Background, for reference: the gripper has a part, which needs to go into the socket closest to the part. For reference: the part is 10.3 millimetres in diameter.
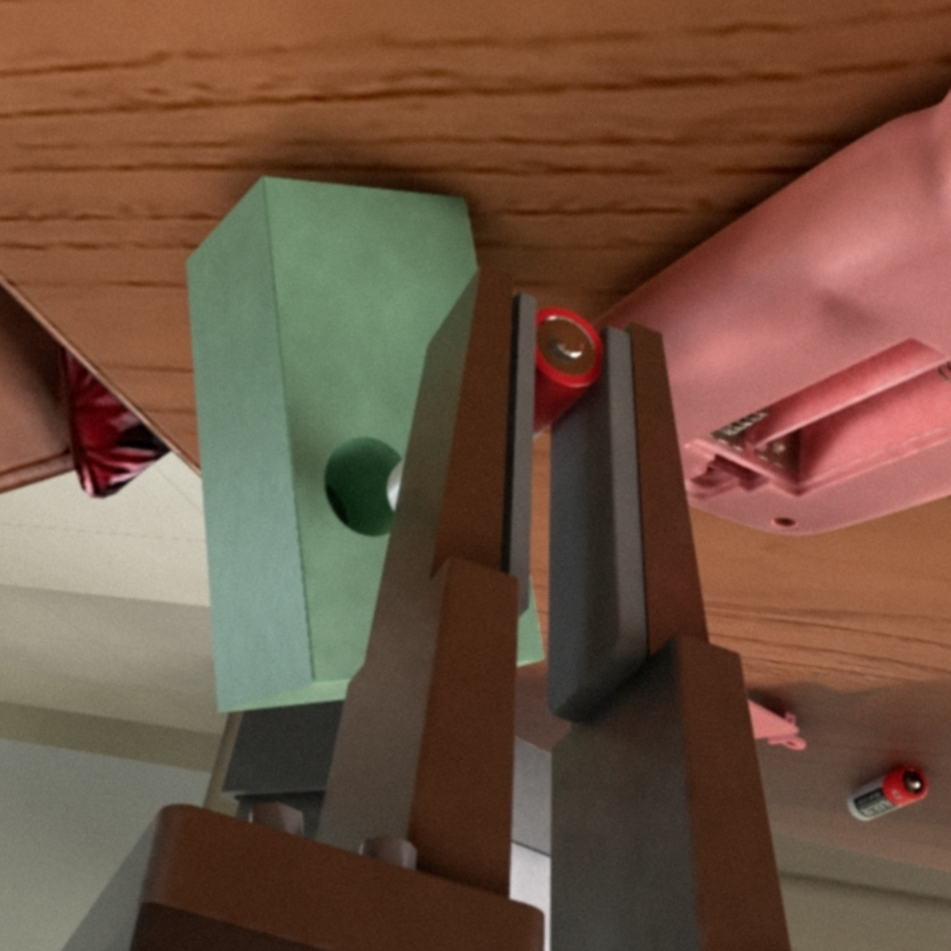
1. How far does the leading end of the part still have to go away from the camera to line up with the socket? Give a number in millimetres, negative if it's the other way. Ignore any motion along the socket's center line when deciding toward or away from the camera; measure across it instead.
2.2
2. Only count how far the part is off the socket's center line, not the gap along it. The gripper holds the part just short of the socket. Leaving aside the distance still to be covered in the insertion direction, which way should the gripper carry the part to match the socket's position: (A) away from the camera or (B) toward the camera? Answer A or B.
A
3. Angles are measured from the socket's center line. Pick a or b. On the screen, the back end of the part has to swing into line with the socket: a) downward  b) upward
a
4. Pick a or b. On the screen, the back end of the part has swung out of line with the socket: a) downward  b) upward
b
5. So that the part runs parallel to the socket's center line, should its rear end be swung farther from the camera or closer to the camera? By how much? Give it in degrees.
1.4° farther
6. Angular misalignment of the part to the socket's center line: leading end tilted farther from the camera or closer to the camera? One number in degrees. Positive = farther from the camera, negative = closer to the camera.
1.4
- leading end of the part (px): (420,495)
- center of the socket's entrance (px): (369,485)
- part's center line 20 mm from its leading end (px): (480,433)
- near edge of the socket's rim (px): (330,506)
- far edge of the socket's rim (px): (407,466)
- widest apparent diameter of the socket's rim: 102 px
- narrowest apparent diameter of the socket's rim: 86 px
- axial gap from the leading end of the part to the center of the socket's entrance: 14.5 mm
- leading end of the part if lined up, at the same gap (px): (416,459)
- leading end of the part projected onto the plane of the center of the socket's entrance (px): (372,520)
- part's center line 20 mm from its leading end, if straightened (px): (497,456)
